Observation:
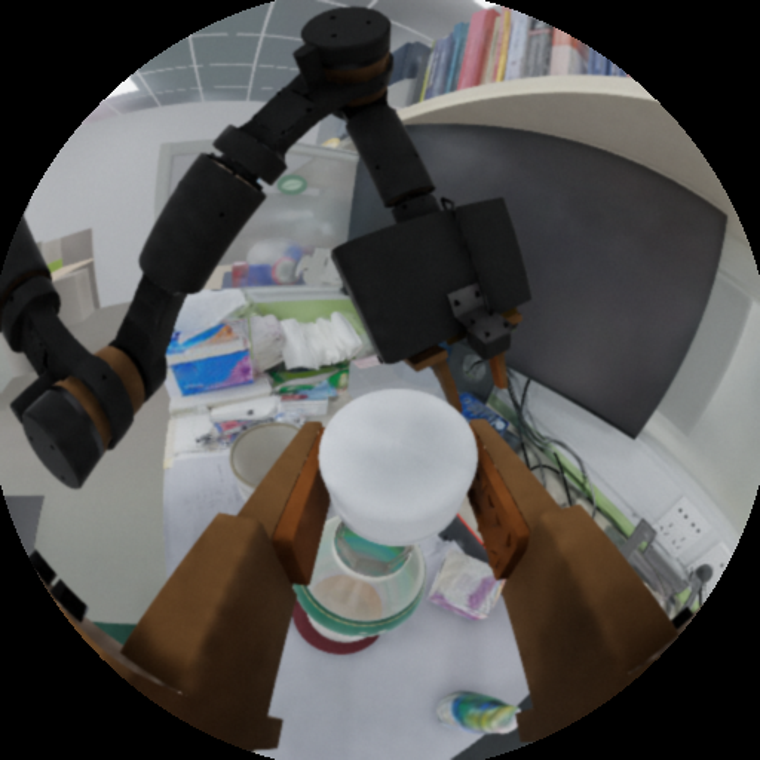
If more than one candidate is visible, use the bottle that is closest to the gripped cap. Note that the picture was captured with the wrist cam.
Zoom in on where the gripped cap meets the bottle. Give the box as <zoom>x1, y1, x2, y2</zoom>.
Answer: <zoom>250, 340, 500, 590</zoom>
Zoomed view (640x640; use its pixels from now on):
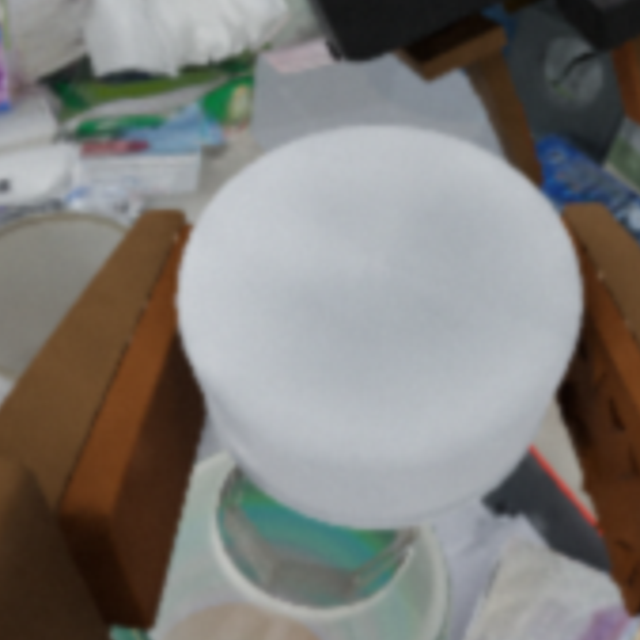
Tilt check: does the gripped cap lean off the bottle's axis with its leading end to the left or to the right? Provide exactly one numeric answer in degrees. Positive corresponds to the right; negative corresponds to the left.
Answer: 8
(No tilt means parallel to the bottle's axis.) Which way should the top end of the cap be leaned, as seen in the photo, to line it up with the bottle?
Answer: Right
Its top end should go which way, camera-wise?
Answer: Away from the camera.
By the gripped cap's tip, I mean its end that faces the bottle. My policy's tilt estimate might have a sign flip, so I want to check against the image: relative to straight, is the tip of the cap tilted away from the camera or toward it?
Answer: The tip is tilted away from the camera.
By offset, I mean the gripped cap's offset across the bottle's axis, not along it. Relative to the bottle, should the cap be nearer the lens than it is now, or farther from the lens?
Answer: Farther
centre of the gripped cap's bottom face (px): (377, 363)
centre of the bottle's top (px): (327, 489)
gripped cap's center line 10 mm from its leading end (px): (379, 307)
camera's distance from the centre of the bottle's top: 8.9 cm
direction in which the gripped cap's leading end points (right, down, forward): [0.04, 0.73, 0.68]
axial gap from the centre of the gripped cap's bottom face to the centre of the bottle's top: 29.7 mm
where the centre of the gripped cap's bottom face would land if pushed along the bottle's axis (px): (324, 500)
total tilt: 16 deg
